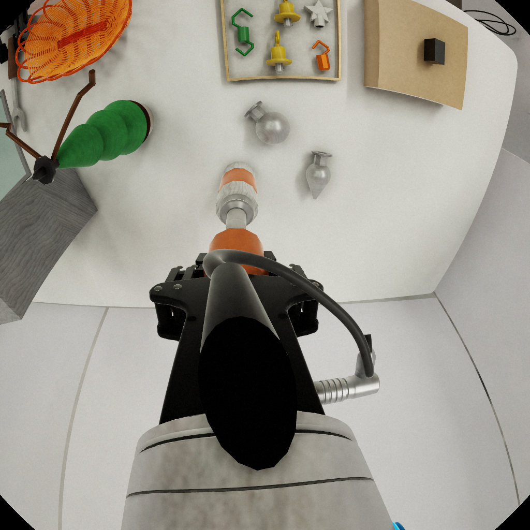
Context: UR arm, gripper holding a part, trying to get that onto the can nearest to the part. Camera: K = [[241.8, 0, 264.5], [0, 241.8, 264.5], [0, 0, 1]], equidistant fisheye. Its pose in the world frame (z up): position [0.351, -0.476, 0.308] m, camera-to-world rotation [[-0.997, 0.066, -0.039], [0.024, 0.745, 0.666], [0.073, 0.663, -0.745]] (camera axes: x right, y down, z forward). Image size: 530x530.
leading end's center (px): (236, 250)
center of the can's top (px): (236, 227)
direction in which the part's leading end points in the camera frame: [-0.10, -0.66, 0.74]
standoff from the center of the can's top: 26.6 mm
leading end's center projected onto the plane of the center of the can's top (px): (236, 231)

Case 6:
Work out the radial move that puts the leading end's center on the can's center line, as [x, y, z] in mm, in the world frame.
[0.2, -4.1, 0.0]

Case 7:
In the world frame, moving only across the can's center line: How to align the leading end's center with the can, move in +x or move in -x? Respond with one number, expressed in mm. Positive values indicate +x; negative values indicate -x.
0.2

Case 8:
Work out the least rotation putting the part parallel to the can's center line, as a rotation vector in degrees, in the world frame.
[0, 1, 0]

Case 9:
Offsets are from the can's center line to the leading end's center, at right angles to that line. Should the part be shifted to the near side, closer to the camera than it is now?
Yes
